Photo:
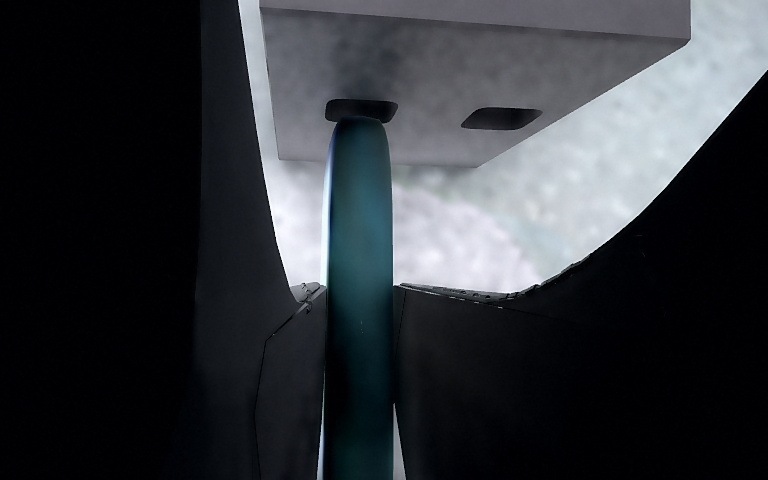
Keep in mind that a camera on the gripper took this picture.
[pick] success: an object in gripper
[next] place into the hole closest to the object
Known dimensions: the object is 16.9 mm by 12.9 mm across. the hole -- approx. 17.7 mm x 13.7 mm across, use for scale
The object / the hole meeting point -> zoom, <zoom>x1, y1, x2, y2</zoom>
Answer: <zoom>150, 50, 560, 460</zoom>
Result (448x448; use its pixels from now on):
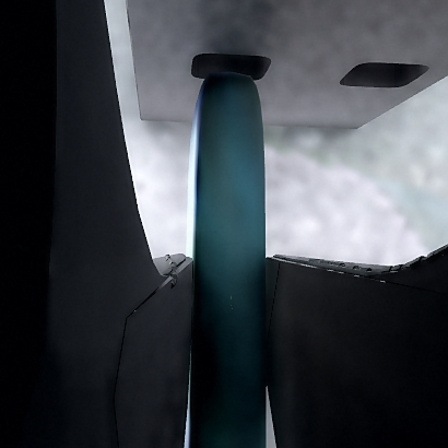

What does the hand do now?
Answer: Swing the object's back end 10.0° away from the camera, pivoting on its leading end. Twist it 3.5° counterclockwise, as seen from its back end. Shift the object 1 mm right and 6 mm toward the camera. Then guide it straight in.

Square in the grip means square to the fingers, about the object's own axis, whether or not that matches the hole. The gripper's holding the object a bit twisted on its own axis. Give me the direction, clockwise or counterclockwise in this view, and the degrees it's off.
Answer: Clockwise, 6.4°

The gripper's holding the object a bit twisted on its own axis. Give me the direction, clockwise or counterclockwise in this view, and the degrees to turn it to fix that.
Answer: Counterclockwise, 6.4°

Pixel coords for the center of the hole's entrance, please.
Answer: (229, 68)

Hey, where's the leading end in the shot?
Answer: (226, 79)

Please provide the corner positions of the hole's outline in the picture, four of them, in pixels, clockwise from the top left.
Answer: (194, 52), (276, 56), (260, 81), (189, 78)

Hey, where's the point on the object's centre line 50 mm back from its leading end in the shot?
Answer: (223, 351)

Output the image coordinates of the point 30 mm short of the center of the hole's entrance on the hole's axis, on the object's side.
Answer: (226, 235)

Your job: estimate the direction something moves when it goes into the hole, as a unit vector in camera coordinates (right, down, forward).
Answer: [0.01, -1.00, 0.06]

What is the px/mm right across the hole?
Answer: 5.6

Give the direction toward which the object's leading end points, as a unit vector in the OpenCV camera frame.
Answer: [0.00, -0.97, 0.23]

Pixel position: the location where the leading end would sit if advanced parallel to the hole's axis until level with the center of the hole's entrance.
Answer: (226, 76)

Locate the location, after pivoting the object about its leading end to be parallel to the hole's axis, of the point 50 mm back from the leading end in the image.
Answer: (221, 348)
